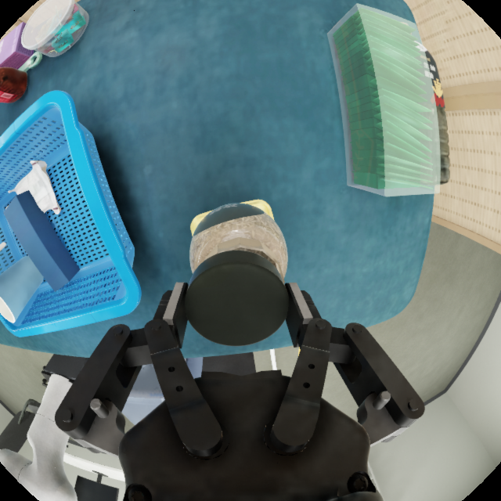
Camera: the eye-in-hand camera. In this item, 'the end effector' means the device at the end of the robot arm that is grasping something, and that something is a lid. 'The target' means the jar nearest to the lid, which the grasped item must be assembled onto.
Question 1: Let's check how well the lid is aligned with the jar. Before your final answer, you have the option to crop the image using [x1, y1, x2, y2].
[160, 170, 340, 350]
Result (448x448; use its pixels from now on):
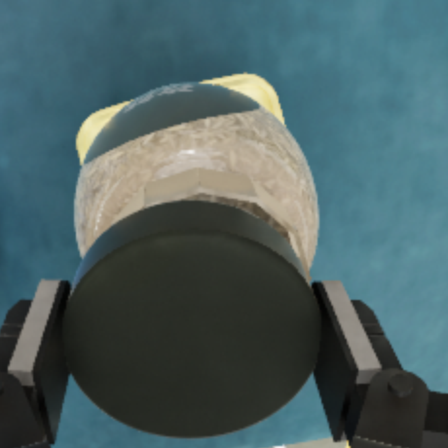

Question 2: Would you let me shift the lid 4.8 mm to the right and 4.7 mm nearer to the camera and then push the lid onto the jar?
Yes. It's already straight, so go ahead.
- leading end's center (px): (190, 306)
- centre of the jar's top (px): (206, 287)
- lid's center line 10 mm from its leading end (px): (191, 328)
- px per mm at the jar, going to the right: 3.8
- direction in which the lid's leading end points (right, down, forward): [-0.08, -0.39, 0.92]
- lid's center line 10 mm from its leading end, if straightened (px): (192, 328)
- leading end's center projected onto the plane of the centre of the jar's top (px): (190, 304)
